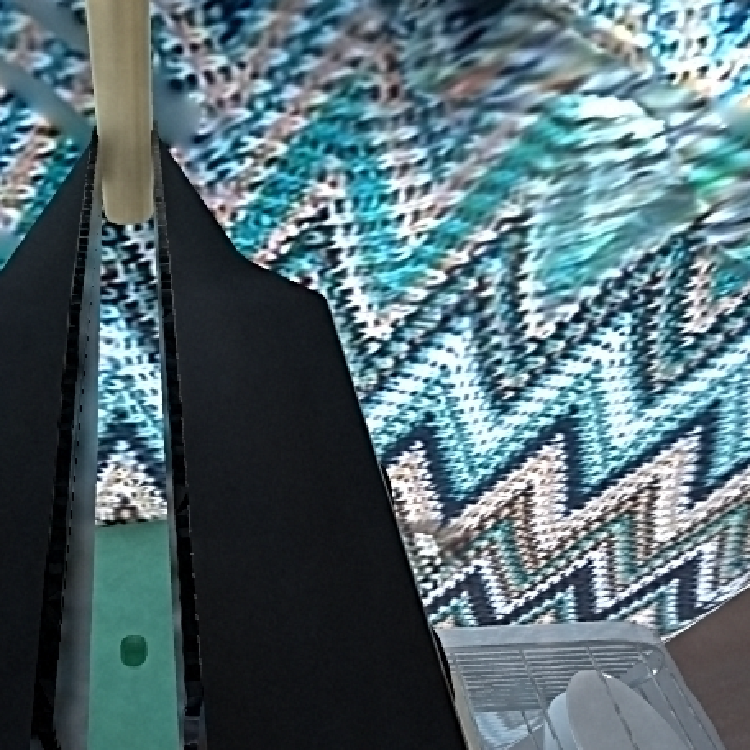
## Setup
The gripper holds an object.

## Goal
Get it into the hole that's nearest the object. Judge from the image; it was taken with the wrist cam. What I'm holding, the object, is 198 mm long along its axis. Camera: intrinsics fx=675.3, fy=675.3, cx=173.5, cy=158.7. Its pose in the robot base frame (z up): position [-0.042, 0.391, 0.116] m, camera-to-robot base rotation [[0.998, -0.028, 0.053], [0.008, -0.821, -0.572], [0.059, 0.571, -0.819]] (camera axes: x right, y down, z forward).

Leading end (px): (129, 211)
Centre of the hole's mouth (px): (133, 650)
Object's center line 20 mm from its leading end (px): (122, 84)
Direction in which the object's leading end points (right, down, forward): [-0.01, 0.74, 0.67]
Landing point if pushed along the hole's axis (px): (147, 678)
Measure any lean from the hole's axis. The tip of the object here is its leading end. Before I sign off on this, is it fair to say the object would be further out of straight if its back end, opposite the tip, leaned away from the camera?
No
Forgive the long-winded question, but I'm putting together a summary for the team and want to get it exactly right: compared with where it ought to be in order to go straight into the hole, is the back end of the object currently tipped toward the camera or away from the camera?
Toward
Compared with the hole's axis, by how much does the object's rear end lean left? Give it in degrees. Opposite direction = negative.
1
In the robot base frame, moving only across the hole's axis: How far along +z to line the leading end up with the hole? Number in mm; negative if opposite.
-6.4
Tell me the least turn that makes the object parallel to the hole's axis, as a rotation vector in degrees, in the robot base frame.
[-7, 0, 0]
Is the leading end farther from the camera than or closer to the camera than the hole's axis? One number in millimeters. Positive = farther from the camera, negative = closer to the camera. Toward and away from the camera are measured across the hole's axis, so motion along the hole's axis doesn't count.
-6.6
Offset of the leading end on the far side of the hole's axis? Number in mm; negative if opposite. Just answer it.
-6.6
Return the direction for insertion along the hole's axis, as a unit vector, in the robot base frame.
[0.00, -1.00, 0.00]
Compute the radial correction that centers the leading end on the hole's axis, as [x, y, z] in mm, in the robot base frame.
[-3.5, 0.0, -6.4]
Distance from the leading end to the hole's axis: 7.3 mm
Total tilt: 7°
